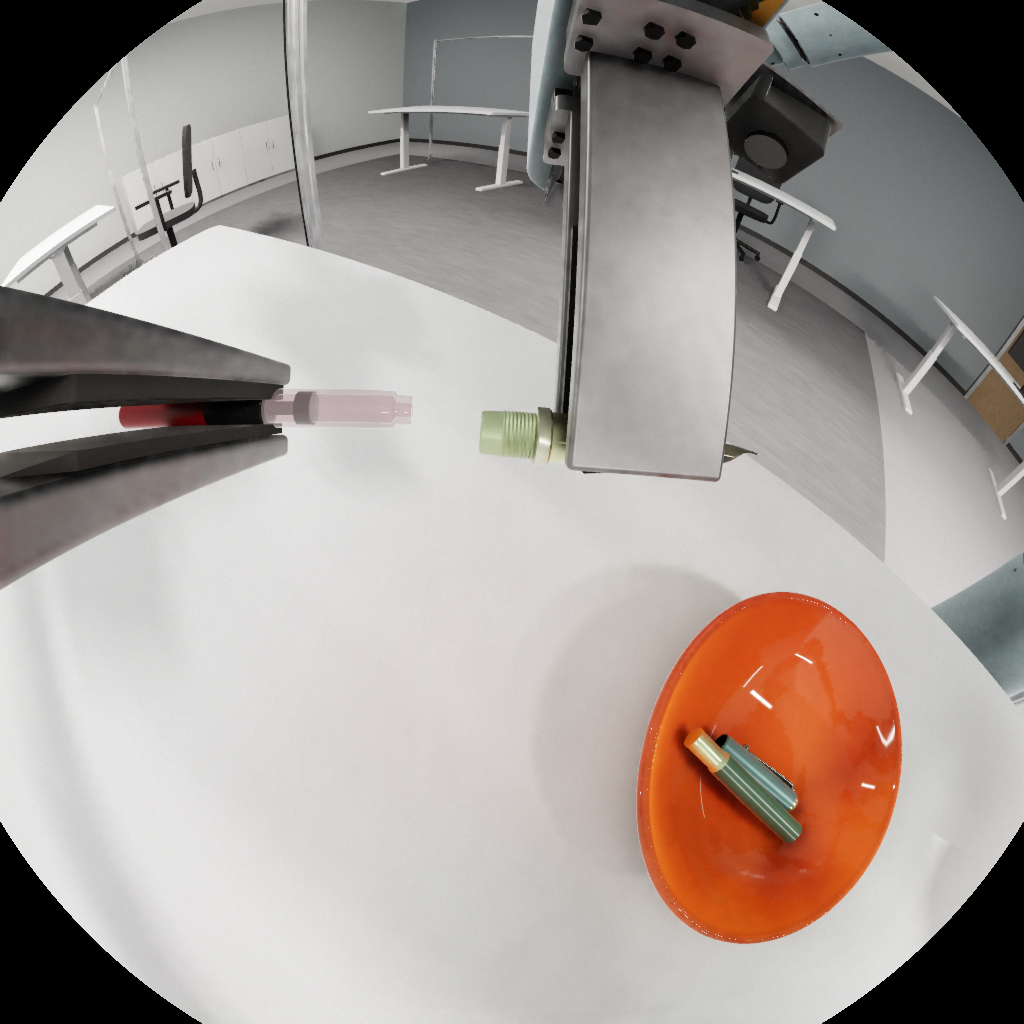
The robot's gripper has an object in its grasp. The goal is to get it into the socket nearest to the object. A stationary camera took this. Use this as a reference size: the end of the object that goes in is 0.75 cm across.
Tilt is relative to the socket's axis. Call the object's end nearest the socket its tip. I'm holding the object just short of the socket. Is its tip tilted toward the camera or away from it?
Away from the camera.
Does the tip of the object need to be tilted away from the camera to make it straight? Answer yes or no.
no
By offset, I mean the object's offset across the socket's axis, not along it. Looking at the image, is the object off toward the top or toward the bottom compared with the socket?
It's off toward the top of the image.
